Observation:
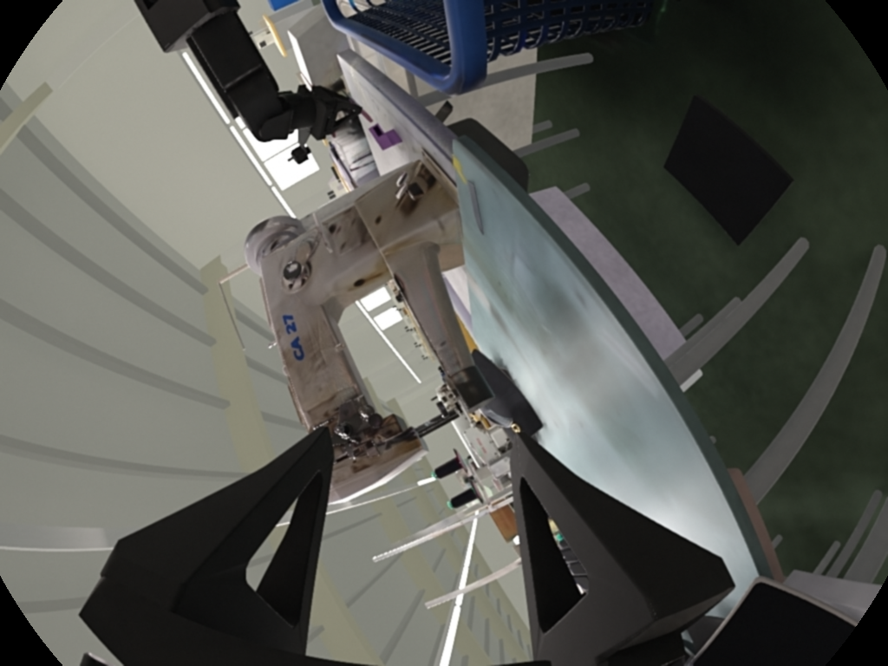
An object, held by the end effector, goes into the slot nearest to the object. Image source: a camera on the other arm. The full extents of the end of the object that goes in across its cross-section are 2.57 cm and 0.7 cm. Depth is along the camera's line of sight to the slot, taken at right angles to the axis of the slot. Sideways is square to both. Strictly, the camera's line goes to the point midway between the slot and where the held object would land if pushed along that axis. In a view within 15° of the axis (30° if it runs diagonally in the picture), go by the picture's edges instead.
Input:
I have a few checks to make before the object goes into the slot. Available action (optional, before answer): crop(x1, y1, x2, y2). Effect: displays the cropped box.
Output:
crop(310, 60, 410, 160)
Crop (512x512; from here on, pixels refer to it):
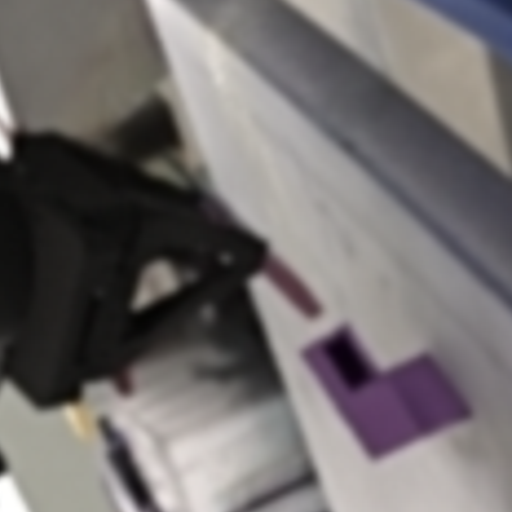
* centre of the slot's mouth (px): (347, 361)
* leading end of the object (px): (311, 306)
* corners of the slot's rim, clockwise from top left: (324, 348), (344, 335), (372, 375), (350, 388)
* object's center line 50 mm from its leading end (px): (246, 239)
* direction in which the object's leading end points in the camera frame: [0.30, 0.00, 0.95]
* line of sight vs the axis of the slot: 45°
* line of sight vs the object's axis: 45°

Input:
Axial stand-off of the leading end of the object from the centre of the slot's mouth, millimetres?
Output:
Can't tell exactly at this size: probably 0 to 58 mm. A closer look would help.
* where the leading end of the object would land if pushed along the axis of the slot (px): (345, 358)
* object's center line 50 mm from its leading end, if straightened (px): (258, 226)

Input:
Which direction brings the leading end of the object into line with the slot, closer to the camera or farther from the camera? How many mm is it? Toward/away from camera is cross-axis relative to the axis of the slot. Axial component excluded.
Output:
Can't tell exactly from this view: somewhere between 6.0 mm closer and 5.0 mm farther. A closer look or another angle would help.

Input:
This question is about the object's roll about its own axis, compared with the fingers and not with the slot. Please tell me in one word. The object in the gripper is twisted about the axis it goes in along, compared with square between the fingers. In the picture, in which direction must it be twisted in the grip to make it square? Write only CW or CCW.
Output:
CCW

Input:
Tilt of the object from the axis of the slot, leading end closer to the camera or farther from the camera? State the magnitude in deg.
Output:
farther, 2°

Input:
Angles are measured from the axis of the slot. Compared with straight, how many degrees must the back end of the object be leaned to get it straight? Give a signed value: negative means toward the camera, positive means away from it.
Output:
+2°

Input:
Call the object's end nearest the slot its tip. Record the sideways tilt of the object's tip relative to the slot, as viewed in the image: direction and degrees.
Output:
Right, 7°

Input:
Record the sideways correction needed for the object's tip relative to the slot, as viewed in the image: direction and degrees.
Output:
Left, 7°
